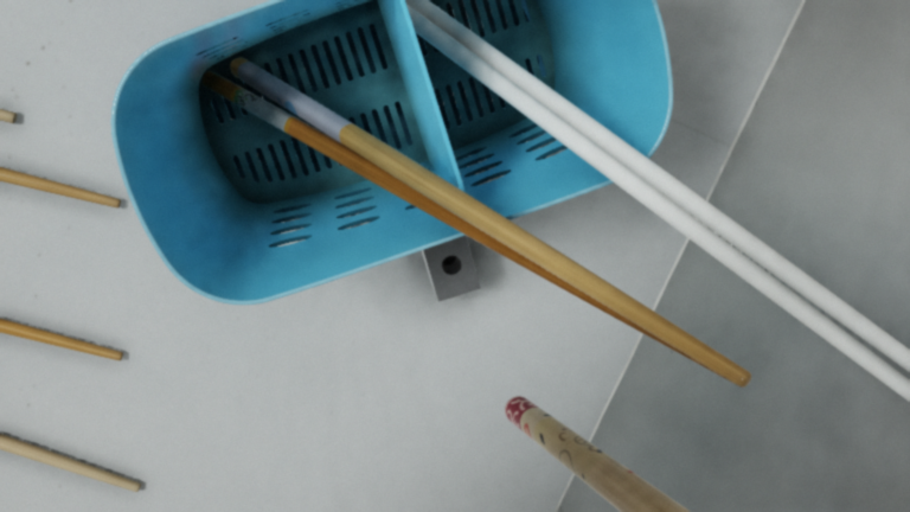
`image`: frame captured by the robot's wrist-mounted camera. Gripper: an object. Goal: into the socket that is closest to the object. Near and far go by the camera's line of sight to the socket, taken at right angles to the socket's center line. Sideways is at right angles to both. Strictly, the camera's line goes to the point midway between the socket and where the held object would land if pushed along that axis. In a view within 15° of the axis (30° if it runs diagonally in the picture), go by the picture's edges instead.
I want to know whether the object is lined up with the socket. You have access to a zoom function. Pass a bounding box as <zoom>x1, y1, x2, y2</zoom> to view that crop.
<zoom>320, 140, 680, 500</zoom>
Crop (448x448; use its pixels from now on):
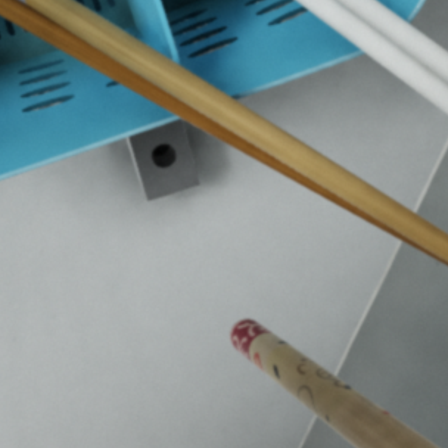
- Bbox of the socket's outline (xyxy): [152, 144, 175, 167]
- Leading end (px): (244, 334)
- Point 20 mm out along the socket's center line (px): (171, 171)
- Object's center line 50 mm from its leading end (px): (326, 395)
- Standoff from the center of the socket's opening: 156.2 mm

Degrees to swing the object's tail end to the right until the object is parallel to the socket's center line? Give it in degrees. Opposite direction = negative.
-9

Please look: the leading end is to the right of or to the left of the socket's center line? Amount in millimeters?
Left, 2.3 mm
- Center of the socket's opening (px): (164, 155)
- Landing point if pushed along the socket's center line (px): (154, 152)
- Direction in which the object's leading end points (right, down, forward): [-0.21, -0.05, 0.98]

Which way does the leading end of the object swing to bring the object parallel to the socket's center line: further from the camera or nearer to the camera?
Nearer

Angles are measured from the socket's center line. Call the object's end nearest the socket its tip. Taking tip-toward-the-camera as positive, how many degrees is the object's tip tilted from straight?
-8 degrees

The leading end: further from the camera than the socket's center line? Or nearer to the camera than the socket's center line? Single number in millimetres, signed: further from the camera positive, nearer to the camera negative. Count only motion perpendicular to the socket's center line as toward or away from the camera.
-2.6

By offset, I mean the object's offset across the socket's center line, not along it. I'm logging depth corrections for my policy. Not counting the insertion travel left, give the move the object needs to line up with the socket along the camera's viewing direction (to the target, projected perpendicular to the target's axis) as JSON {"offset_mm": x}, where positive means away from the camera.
{"offset_mm": 2.6}
